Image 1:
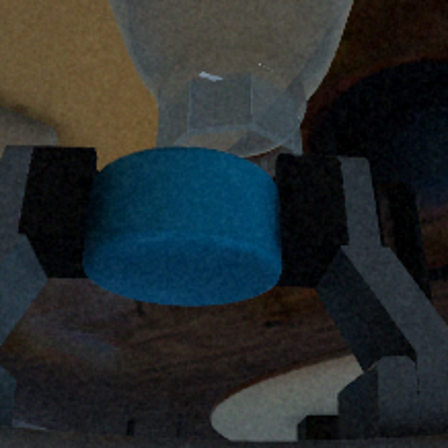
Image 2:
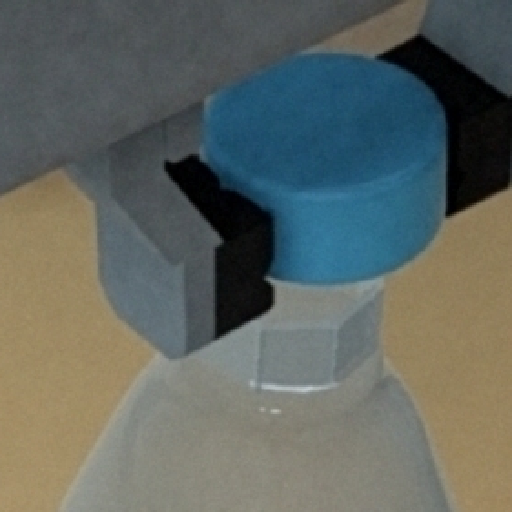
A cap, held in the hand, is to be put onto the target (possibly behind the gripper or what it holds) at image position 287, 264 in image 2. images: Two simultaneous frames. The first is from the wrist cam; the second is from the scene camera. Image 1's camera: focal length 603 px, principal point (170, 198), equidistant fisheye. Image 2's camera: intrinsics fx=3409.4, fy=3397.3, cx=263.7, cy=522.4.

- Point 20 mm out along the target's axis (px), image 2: (297, 145)
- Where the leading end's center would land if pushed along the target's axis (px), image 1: (186, 177)
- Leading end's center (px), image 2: (324, 214)
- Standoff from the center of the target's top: 3.2 mm

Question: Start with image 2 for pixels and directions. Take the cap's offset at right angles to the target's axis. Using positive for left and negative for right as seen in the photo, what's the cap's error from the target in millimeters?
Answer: -4.2 mm

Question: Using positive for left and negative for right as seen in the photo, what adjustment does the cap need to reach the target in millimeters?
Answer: +4.2 mm
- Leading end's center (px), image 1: (185, 193)

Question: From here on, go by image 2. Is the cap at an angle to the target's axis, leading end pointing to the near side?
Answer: Yes

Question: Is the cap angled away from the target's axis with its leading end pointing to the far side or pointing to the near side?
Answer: Near side
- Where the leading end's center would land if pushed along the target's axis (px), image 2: (323, 232)
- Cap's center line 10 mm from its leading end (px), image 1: (182, 249)

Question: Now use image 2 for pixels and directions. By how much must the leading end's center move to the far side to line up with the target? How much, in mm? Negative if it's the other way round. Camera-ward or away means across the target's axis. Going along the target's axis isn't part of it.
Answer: -6.4

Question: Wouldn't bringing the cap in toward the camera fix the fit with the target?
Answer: Yes
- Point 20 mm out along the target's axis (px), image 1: (230, 281)
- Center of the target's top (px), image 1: (231, 173)
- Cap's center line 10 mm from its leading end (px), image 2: (323, 151)

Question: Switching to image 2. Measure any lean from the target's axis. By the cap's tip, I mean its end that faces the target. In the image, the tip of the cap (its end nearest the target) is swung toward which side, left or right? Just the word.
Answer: right

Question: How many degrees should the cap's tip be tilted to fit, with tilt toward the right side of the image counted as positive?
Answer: -5°

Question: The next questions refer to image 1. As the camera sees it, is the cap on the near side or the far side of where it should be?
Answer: the far side

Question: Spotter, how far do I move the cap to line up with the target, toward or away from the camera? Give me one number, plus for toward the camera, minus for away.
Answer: +1.7 mm

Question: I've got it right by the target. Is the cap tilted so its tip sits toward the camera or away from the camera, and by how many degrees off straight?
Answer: Tip toward the camera, 7°

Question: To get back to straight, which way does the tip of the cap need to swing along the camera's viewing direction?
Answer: Away from the camera
